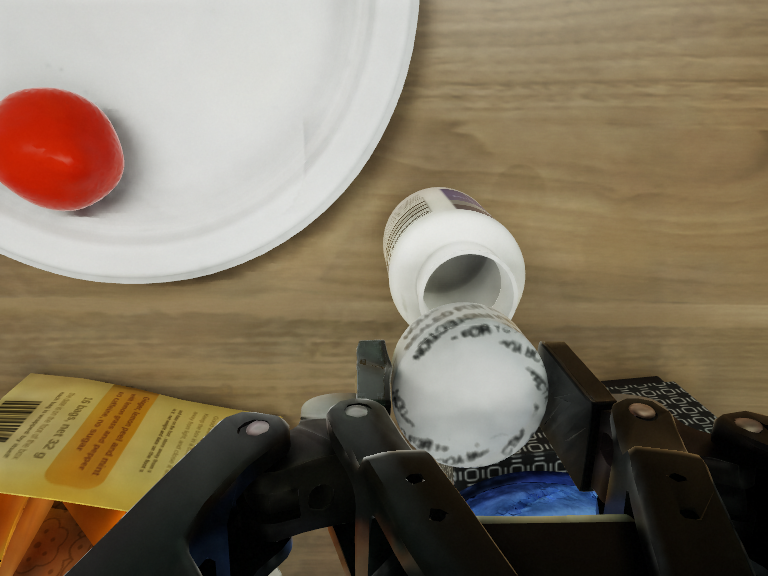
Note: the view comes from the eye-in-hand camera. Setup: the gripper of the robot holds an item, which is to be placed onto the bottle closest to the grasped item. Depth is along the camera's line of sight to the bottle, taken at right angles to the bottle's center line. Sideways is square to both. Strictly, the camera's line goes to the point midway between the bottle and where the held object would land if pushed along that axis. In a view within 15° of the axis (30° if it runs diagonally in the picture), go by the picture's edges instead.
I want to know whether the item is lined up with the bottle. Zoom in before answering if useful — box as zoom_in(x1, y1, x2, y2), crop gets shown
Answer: zoom_in(320, 210, 630, 520)
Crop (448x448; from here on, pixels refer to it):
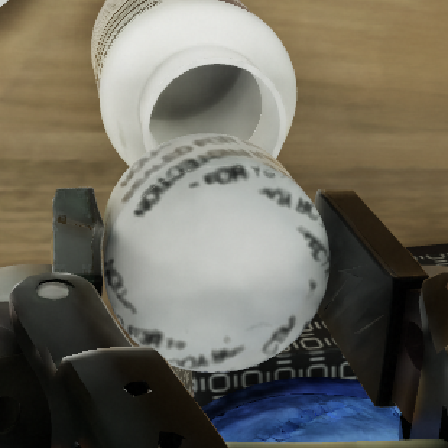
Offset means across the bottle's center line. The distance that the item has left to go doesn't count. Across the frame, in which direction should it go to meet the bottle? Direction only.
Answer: right
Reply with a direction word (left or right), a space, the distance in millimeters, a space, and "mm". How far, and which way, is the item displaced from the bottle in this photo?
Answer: left 10.3 mm
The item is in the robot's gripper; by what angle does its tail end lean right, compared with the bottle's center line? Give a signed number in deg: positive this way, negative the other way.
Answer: 1
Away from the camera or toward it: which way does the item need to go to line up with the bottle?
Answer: toward
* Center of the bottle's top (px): (214, 128)
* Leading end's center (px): (203, 230)
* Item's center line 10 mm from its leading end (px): (214, 252)
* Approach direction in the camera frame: [-0.04, -0.29, 0.96]
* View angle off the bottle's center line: 20°
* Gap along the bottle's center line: 29.5 mm
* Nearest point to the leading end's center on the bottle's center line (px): (242, 178)
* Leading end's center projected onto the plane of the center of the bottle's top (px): (182, 173)
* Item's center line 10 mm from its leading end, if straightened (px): (213, 254)
